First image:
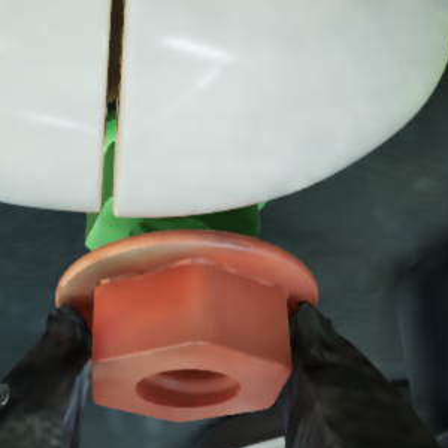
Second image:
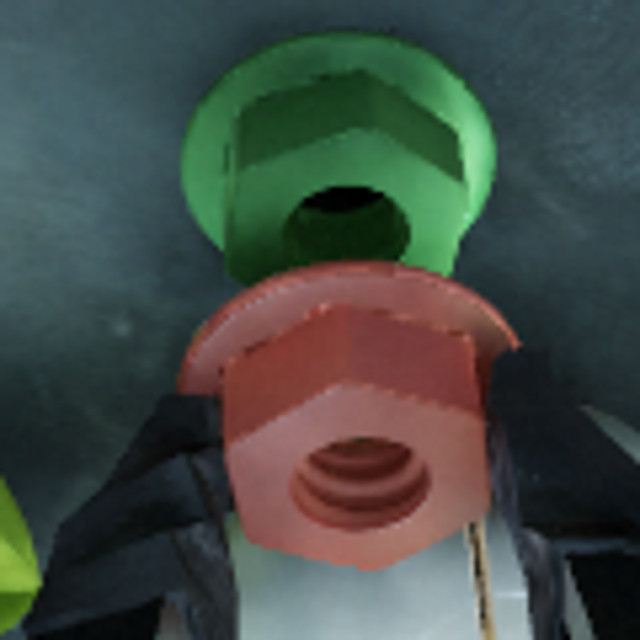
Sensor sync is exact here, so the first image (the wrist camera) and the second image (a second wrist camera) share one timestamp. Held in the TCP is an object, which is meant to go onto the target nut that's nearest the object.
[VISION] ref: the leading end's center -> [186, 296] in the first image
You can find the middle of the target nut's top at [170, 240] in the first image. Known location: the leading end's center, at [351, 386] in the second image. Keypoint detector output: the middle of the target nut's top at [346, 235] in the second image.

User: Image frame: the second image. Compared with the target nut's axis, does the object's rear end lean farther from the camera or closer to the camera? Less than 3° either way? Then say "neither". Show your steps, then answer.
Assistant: If it were straight, the object would be seen about 46° from end-on
It's seen about 45° from end-on
Its rear end leans 46 - 45 = 1° closer to the camera, so its leading end points farther from the camera
So: neither
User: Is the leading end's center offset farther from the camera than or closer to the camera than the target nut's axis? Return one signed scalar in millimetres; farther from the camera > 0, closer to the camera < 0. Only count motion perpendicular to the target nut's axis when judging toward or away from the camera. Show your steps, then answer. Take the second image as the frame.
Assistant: The second image: leading end at [351, 386], target nut at [346, 235]
The first image: leading end at [186, 296], target nut at [170, 240]
Let g be the gap along the axis, d the offset away from the second image's camera, and s the offset to the right in the second image
s ≈ -1.0 mm
In the second image it looks 14.9 mm out along the axis: 0.64 g + 0.77 d = 14.9
In the first image it looks 7.4 mm out along the axis: 0.84 g - 0.54 d - 0.07 s = 7.4
Solving: g = 13.8 mm, d = 7.9 mm
So: 7.9
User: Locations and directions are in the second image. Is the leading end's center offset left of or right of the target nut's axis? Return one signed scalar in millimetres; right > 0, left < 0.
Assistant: -1.0
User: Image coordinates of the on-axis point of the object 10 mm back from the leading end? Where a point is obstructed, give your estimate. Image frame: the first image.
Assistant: [187, 365]
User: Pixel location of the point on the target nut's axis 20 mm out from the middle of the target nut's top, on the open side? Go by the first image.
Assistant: [171, 362]
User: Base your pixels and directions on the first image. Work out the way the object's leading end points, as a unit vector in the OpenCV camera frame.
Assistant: [0.00, -0.86, 0.51]
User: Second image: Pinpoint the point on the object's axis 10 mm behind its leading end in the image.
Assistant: [358, 461]
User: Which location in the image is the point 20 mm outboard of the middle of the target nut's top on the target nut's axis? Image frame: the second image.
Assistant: [361, 373]
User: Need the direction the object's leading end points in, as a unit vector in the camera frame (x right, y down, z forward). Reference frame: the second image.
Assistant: [-0.13, -0.57, 0.81]
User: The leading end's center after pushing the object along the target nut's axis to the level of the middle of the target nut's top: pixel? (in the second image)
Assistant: [342, 294]
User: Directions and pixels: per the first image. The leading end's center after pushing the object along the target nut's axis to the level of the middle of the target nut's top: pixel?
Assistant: [184, 211]
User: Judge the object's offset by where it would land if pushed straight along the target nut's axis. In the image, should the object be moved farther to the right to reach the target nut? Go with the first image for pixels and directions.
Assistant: No
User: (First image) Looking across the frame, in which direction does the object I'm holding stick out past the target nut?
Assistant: To the right.
